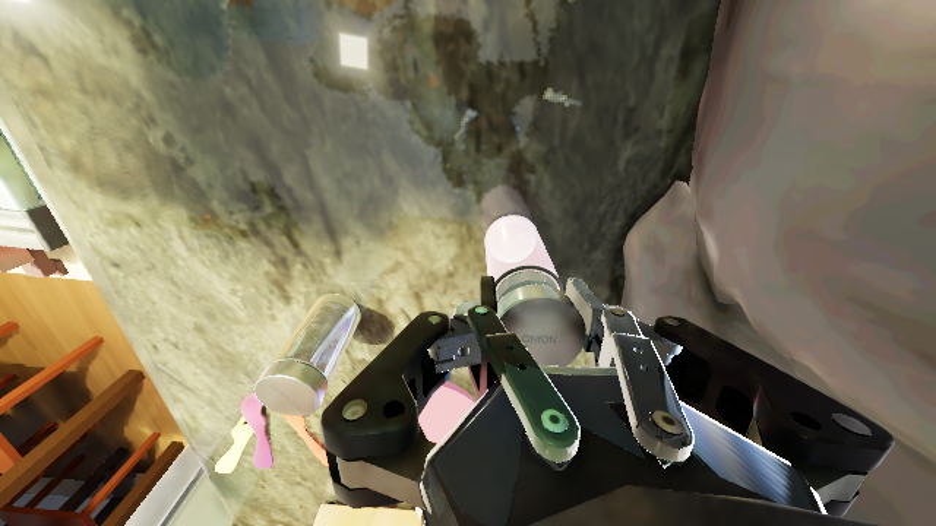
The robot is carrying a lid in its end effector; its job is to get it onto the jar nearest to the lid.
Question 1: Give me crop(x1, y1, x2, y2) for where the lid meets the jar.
crop(430, 230, 580, 380)
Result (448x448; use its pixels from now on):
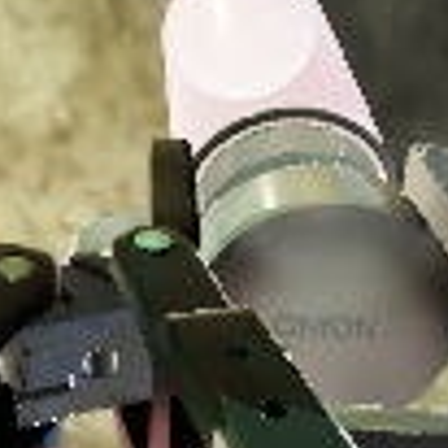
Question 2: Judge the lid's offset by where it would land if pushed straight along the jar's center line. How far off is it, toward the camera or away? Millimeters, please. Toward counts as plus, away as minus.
+5.2 mm
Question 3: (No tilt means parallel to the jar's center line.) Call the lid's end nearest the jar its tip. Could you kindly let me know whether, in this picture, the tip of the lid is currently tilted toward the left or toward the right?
The tip is tilted toward the left.
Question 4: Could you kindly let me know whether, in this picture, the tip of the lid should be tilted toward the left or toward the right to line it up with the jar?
The tip should be tilted toward the right.
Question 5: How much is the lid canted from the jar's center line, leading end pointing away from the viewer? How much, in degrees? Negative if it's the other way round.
9
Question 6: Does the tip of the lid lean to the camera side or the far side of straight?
It leans to the far side, by 9°.
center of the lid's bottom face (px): [308, 280]
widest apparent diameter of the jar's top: 200 px
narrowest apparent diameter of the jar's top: 154 px
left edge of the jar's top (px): [199, 256]
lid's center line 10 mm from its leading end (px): [320, 315]
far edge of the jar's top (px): [314, 305]
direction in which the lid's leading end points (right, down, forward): [0.01, -0.35, 0.94]
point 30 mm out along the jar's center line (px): [327, 352]
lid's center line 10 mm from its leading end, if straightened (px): [320, 323]
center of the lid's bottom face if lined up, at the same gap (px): [314, 303]
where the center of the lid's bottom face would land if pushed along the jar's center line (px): [290, 212]
